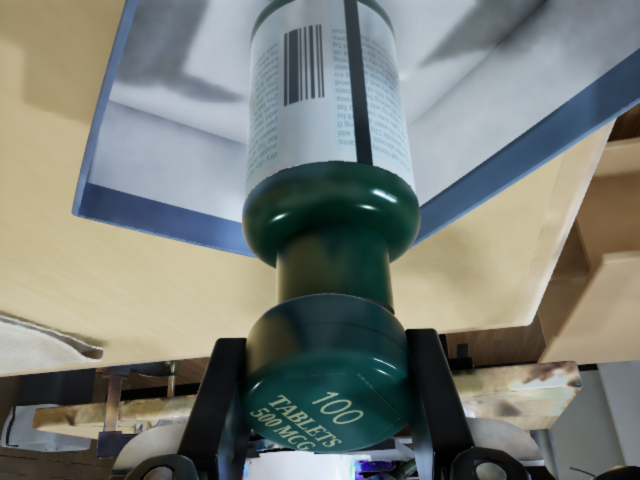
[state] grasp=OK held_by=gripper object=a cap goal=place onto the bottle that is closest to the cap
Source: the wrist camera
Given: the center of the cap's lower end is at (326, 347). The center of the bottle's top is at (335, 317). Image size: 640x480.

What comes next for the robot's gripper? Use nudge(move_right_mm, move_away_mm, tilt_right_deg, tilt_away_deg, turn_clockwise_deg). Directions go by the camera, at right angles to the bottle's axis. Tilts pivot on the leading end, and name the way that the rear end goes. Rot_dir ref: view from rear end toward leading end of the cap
nudge(2.4, 3.9, 0, 22, 0)
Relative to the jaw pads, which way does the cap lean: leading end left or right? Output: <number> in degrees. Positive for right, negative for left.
0
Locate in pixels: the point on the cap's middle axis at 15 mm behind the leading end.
(328, 401)
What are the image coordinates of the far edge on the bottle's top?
(335, 335)
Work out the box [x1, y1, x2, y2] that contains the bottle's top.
[276, 295, 395, 335]
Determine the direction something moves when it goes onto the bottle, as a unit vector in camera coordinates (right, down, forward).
[-0.03, -0.88, 0.47]
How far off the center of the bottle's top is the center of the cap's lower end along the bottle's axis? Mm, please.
8.8 mm
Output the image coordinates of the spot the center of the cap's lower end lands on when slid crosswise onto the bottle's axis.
(336, 351)
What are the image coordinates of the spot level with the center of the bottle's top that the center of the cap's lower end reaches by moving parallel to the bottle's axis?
(325, 313)
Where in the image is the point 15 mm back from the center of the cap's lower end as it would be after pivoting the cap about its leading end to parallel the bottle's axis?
(329, 410)
